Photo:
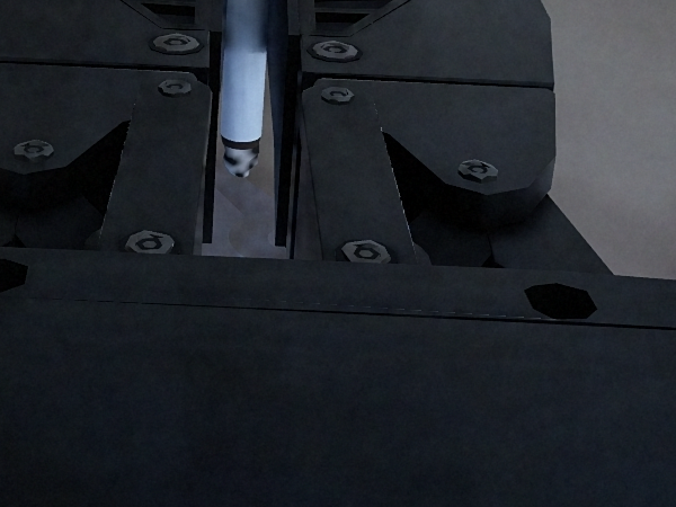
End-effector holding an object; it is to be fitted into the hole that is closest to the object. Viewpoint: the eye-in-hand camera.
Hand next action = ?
Tilt the object's back end 4° farther from the camera, pivoting on its leading end. Move the object 10.5 mm right and 2.9 mm closer to the camera. Then slide it straight in.
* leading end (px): (238, 174)
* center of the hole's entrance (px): (300, 238)
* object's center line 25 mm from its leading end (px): (246, 30)
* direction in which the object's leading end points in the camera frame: [-0.05, 0.95, 0.31]
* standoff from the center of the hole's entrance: 9.3 mm
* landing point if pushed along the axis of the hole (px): (236, 227)
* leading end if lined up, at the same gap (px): (303, 185)
